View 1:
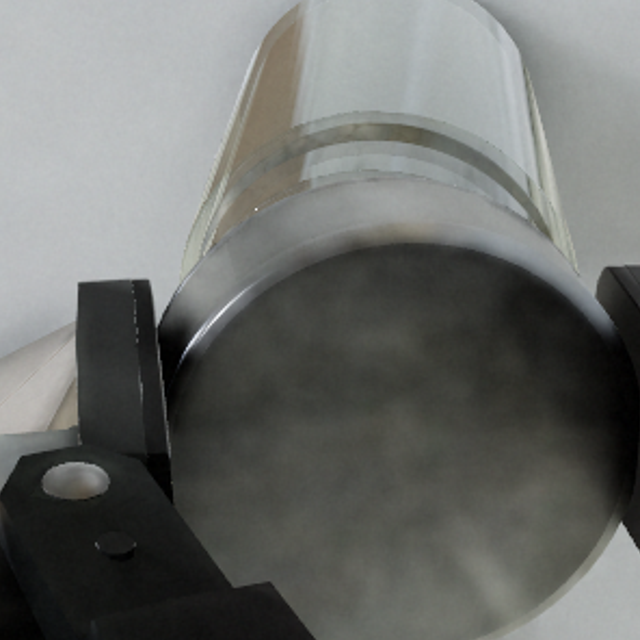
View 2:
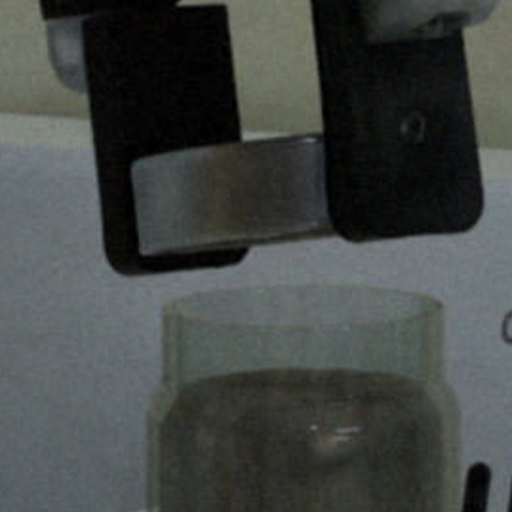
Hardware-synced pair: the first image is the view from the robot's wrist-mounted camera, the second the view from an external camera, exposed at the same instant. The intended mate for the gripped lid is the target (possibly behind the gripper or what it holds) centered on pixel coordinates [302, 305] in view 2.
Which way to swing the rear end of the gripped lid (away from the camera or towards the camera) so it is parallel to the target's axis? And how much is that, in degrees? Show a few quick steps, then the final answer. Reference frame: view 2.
If it were straight, the gripped lid would be seen about 82° from end-on
It's seen about 92° from end-on
Its rear end leans 92 - 82 = 10° away from the camera, so its leading end points towards the camera
=> towards, 10 degrees
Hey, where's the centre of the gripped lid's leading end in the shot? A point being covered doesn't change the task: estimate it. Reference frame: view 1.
[373, 393]
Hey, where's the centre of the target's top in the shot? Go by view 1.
[372, 352]
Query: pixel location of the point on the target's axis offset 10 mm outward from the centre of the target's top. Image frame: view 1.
[370, 394]
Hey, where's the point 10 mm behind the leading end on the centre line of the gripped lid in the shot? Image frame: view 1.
[393, 442]
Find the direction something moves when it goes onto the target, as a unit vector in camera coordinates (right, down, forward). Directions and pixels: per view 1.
[0.19, -0.29, 0.94]
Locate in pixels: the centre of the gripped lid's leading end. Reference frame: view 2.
[302, 236]
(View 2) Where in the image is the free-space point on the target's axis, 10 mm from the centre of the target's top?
[302, 233]
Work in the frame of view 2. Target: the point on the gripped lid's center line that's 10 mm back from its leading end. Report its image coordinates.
[293, 164]
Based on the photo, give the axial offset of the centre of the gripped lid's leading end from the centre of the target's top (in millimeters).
9.4 mm
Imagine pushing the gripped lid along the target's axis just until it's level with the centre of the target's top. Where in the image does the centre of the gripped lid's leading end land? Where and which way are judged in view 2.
[302, 305]
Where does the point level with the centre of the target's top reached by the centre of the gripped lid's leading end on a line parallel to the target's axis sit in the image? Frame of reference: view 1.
[375, 354]
